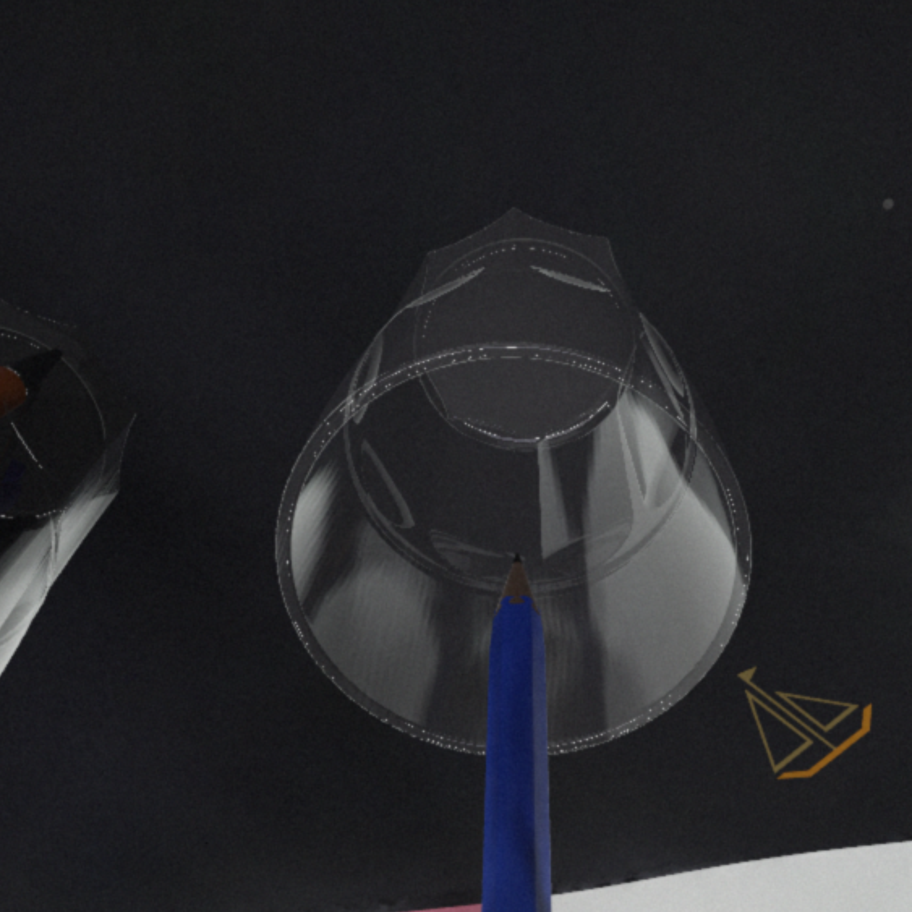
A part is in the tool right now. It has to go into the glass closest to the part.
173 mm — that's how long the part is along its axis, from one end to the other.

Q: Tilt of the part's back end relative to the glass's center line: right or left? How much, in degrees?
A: Right, 1.4°

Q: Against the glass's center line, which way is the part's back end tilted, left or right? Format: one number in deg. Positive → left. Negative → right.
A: -1.4

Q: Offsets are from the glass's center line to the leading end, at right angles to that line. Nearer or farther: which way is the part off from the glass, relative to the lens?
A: Nearer

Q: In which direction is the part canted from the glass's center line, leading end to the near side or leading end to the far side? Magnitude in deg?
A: Near side, 6.4°

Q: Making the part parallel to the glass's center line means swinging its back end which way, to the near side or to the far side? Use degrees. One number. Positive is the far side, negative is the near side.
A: -6.4
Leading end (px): (517, 554)
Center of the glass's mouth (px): (513, 571)
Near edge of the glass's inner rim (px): (522, 358)
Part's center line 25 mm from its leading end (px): (517, 656)
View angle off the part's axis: 35.7°
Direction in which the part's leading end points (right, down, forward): [0.00, -0.60, 0.80]
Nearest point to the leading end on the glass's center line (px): (512, 584)
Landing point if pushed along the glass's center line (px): (518, 541)
